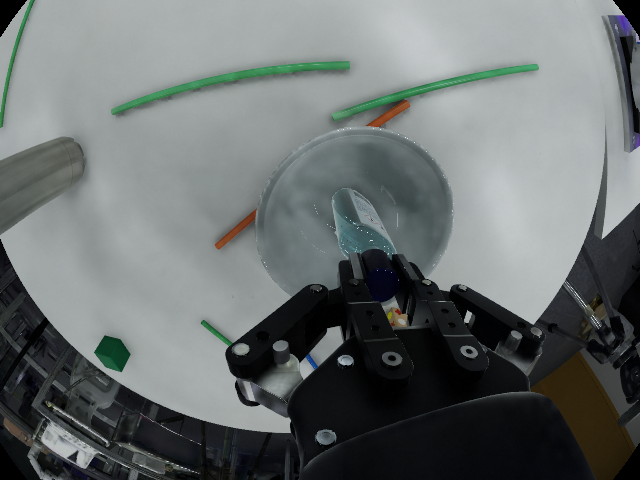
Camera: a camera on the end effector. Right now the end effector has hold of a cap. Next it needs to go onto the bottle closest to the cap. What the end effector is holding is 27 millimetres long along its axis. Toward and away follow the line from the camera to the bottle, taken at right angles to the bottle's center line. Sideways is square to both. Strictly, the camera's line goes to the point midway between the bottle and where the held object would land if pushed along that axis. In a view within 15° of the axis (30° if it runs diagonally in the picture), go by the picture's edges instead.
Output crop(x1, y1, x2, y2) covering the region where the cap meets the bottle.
crop(340, 230, 440, 330)
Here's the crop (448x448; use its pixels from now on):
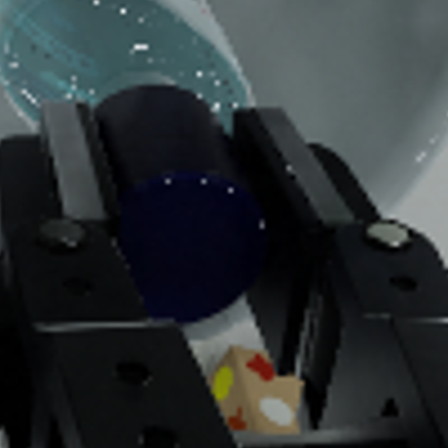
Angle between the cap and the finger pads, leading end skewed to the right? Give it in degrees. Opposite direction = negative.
0
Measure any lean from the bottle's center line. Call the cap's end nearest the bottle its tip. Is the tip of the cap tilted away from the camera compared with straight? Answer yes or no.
yes
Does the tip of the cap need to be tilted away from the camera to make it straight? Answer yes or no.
no
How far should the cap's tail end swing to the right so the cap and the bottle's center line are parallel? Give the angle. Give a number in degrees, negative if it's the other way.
+1
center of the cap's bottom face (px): (147, 154)
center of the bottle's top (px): (137, 112)
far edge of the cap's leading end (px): (169, 216)
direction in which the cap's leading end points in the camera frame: [0.02, -0.42, 0.91]
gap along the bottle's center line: 11 mm
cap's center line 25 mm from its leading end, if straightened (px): (183, 260)
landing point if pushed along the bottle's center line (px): (134, 114)
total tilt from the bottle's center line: 5 degrees
